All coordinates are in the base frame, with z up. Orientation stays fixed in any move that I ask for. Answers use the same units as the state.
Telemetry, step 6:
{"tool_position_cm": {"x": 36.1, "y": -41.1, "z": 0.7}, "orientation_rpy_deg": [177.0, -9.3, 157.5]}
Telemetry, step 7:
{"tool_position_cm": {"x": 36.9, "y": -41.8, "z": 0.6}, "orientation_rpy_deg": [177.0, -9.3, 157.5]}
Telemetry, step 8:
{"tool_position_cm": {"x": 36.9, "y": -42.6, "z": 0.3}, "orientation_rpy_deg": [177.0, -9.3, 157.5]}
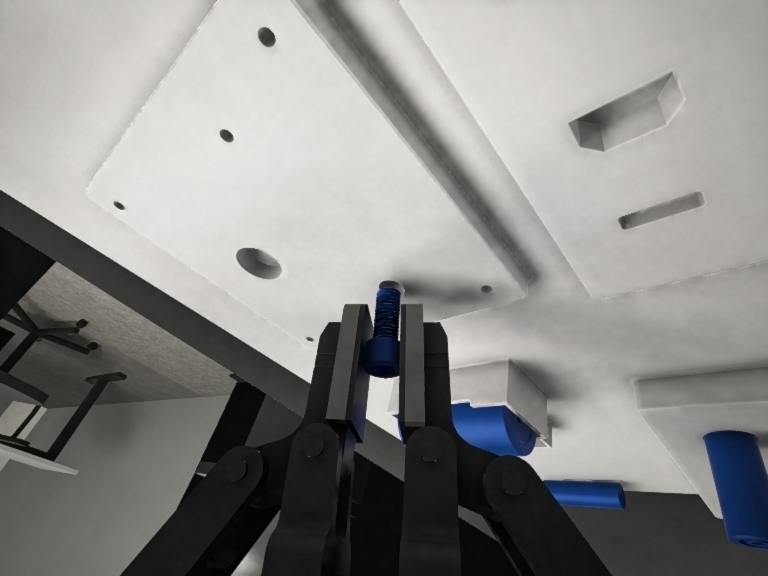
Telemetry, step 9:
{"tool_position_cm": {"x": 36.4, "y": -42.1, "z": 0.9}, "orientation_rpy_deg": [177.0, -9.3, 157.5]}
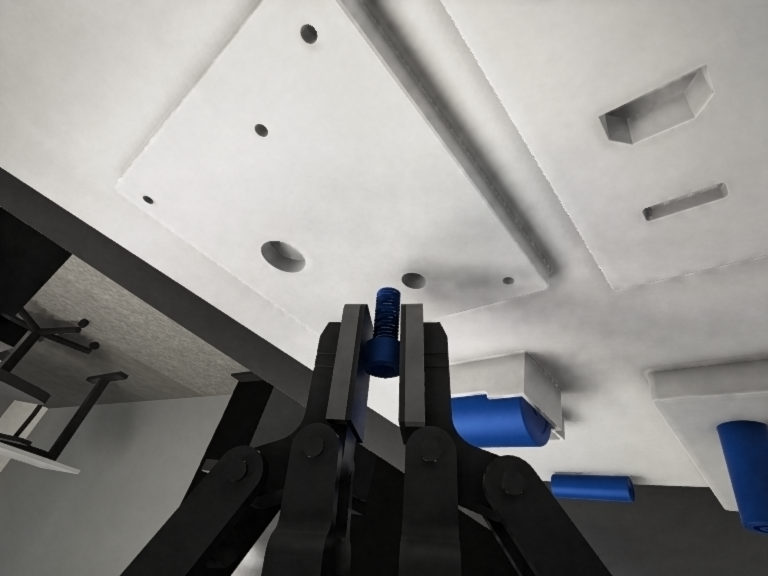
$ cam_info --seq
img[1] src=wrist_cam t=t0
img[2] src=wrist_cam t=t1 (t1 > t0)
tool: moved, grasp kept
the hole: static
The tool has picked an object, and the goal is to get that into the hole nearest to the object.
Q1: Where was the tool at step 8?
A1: {"x": 36.9, "y": -42.6, "z": 0.3}
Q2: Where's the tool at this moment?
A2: {"x": 36.4, "y": -42.1, "z": 0.9}
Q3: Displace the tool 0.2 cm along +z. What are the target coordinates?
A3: {"x": 36.4, "y": -42.1, "z": 1.1}
